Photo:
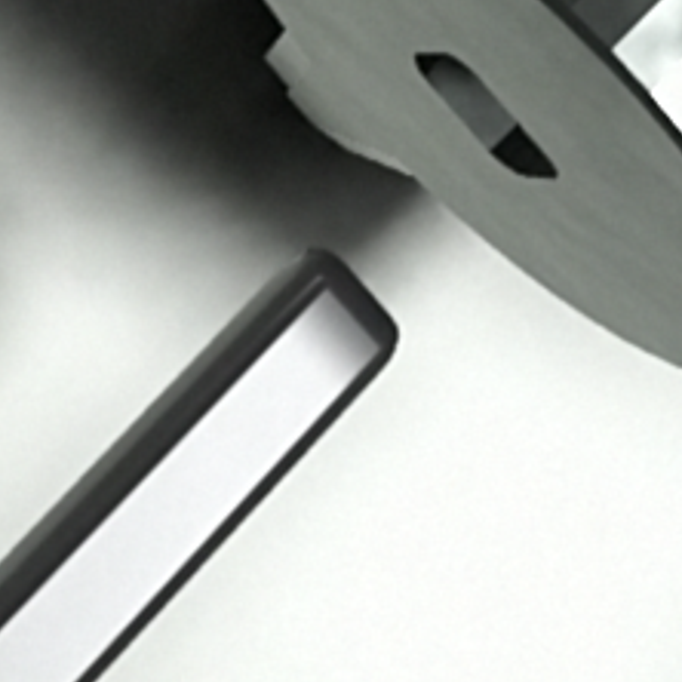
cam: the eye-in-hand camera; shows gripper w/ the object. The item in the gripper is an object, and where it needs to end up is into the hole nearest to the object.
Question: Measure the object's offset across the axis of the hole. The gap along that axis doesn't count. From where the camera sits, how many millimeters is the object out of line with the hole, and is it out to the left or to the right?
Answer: 2 mm, to the right
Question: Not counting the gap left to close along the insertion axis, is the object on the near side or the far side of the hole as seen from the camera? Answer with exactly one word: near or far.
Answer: near
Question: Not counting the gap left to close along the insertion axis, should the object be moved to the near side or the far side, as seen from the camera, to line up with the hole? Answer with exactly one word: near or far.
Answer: far
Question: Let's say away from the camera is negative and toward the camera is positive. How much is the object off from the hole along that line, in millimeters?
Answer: +1 mm
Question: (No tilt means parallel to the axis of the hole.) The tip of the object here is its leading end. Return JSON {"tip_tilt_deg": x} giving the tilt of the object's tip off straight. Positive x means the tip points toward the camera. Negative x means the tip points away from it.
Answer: {"tip_tilt_deg": -6}
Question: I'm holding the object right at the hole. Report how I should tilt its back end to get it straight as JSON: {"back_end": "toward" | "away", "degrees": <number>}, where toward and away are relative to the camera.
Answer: {"back_end": "away", "degrees": 6}
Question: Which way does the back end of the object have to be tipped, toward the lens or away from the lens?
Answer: Away from the lens
